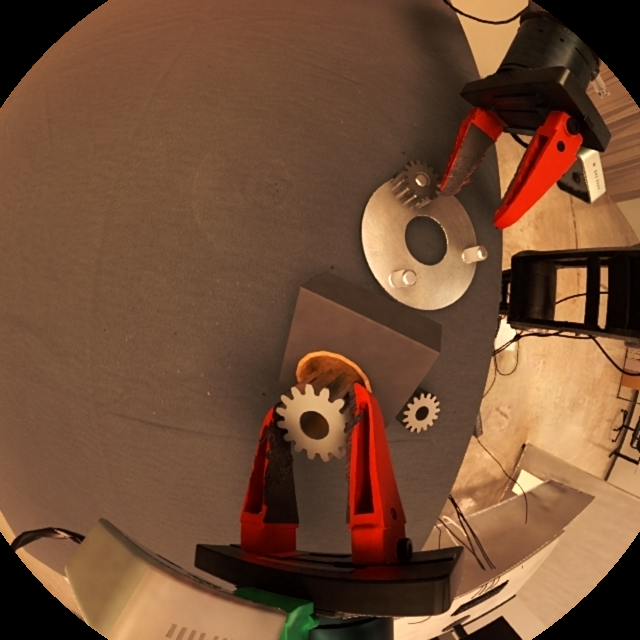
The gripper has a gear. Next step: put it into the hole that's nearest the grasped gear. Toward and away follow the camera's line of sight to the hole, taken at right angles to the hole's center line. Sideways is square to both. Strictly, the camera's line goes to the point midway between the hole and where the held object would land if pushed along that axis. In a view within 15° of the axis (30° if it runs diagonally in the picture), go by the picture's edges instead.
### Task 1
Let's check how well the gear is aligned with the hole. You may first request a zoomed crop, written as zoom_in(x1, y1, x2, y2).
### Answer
zoom_in(270, 290, 420, 440)
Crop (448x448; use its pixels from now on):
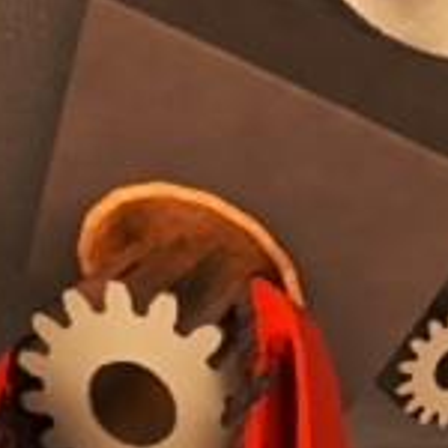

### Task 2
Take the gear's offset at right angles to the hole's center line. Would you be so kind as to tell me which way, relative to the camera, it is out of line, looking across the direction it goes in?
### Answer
Toward the camera

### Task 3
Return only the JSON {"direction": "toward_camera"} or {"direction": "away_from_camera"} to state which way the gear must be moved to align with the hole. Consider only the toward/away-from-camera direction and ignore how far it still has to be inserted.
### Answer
{"direction": "away_from_camera"}

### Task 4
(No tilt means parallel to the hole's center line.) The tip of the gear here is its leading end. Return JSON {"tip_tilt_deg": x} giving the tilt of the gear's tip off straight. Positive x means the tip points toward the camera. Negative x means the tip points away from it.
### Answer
{"tip_tilt_deg": -18.2}

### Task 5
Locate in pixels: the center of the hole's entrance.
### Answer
(185, 286)

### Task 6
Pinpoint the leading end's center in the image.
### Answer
(189, 343)

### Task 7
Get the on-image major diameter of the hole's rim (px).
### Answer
216

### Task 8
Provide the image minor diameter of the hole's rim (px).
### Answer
150

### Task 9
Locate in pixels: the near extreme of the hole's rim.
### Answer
(227, 214)

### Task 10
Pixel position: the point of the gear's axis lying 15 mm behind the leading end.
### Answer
(157, 377)

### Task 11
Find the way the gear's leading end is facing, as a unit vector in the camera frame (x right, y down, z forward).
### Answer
[0.40, -0.10, 0.91]

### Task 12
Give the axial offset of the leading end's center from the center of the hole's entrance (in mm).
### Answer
15.8

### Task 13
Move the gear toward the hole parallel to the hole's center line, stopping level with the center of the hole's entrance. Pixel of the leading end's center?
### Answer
(219, 291)

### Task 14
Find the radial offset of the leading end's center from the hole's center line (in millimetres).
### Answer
7.5
